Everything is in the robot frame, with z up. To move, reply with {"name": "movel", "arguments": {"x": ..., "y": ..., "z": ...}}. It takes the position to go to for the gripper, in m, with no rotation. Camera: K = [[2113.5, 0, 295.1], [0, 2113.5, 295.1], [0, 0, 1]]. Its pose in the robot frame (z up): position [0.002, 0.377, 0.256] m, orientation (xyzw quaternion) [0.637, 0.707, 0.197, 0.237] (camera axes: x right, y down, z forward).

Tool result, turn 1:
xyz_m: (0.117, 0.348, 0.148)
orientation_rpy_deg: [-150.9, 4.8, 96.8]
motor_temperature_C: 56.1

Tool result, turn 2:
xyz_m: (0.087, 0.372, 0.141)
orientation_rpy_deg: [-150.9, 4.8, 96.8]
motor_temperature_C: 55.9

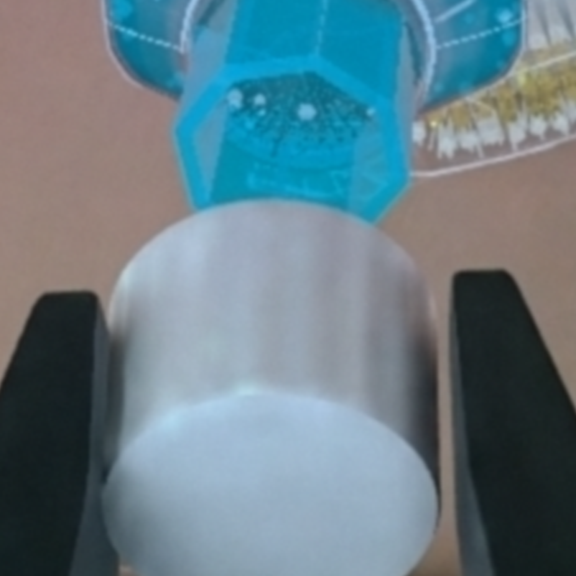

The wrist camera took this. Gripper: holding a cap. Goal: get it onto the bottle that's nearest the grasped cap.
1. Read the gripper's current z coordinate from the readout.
0.141 m

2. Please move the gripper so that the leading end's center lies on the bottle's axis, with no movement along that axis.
{"name": "movel", "arguments": {"x": 0.082, "y": 0.372, "z": 0.141}}
